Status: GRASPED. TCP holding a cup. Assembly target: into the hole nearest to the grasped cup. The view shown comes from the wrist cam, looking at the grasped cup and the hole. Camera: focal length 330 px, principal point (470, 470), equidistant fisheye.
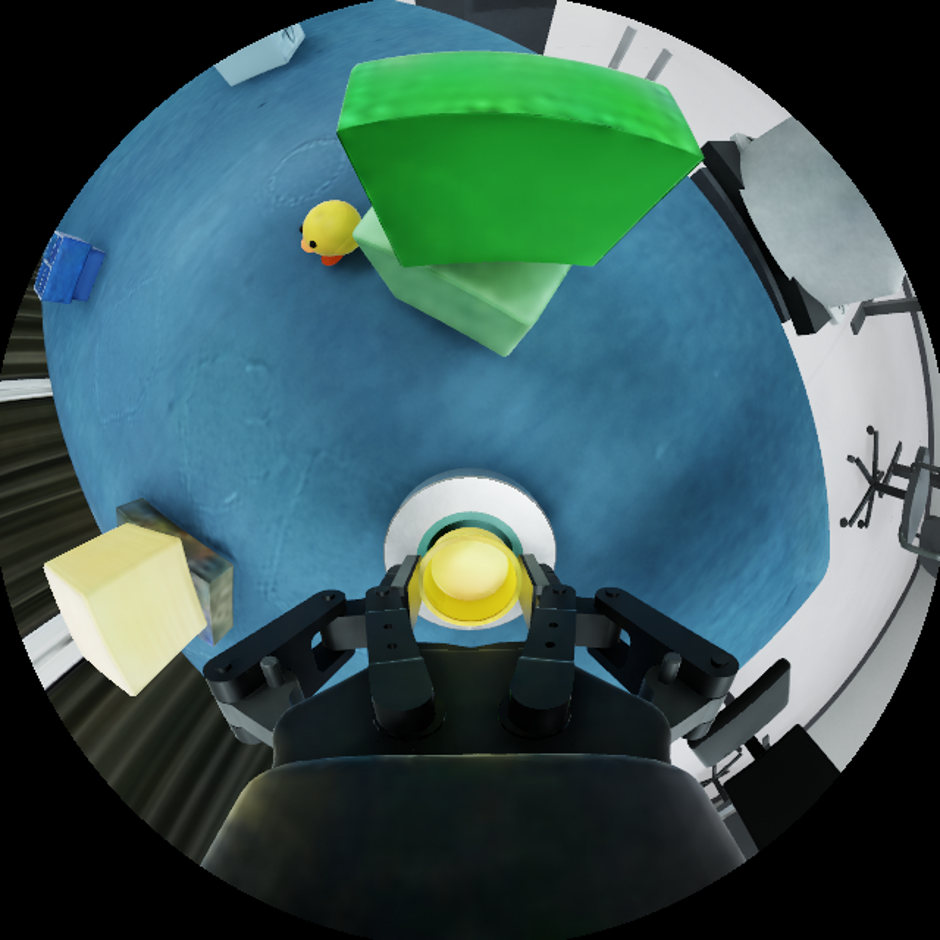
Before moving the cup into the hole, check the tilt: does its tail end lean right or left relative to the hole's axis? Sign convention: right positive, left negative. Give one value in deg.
0
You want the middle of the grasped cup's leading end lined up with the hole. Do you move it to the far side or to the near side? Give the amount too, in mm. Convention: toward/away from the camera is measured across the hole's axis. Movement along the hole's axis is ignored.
near side, 0.1 mm
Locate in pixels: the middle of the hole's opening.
(470, 562)
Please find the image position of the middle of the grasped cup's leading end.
(469, 566)
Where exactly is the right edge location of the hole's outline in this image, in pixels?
(515, 560)
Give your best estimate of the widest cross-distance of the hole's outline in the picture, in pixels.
91 px
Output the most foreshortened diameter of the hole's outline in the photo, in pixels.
80 px
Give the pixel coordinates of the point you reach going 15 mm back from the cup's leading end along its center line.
(469, 580)
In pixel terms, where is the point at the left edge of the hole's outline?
(424, 563)
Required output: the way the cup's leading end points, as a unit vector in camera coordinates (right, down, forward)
[-0.01, -0.15, 0.99]
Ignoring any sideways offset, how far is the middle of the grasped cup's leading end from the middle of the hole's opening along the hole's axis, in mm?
4.1 mm
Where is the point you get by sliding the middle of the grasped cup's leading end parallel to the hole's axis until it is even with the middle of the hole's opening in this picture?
(469, 562)
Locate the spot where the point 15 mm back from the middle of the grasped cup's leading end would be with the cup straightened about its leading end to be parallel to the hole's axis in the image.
(470, 581)
